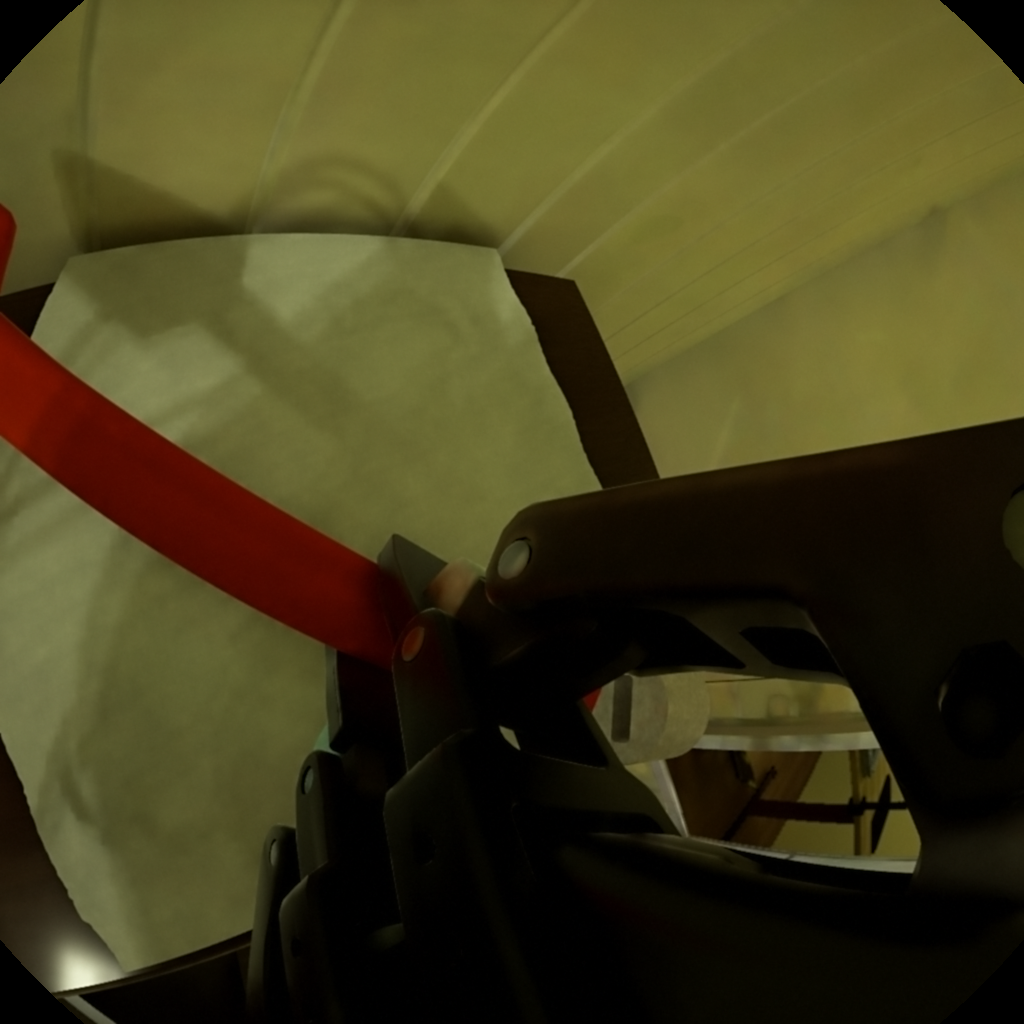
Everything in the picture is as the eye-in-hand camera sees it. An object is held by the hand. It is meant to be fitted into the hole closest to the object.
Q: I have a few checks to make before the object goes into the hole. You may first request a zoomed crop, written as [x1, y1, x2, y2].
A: [530, 640, 650, 760]
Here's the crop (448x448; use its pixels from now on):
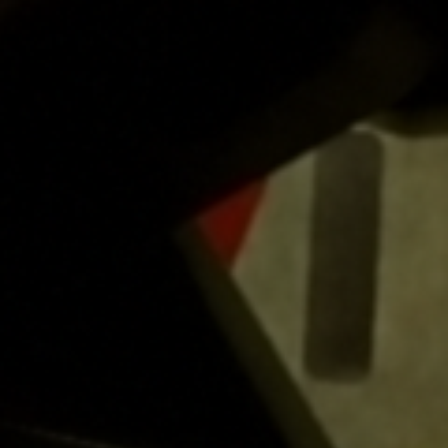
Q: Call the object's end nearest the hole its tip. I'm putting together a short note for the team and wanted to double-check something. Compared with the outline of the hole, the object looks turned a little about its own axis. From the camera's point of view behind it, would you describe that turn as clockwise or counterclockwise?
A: Clockwise
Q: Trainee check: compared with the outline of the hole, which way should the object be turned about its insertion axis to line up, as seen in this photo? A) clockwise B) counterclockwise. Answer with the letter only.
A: B
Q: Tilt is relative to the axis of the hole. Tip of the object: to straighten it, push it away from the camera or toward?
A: Toward
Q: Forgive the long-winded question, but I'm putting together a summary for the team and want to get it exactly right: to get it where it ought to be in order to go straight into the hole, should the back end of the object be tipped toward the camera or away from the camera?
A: Away
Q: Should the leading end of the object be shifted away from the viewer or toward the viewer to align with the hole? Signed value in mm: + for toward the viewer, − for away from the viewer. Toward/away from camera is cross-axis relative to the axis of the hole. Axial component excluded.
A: +0.5
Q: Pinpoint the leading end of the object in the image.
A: (220, 245)
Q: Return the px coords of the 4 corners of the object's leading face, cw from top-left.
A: (237, 134), (289, 151), (203, 359), (152, 335)
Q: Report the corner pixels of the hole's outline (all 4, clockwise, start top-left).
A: (315, 131), (384, 129), (371, 387), (301, 379)
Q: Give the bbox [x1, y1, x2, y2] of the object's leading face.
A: [152, 134, 289, 359]
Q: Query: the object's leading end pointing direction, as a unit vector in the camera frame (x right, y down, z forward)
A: [0.71, 0.49, 0.51]
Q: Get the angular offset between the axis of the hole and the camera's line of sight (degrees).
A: 41°
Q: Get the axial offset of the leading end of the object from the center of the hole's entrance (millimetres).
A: 14.6 mm
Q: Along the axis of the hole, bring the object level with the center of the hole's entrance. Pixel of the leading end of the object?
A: (339, 245)
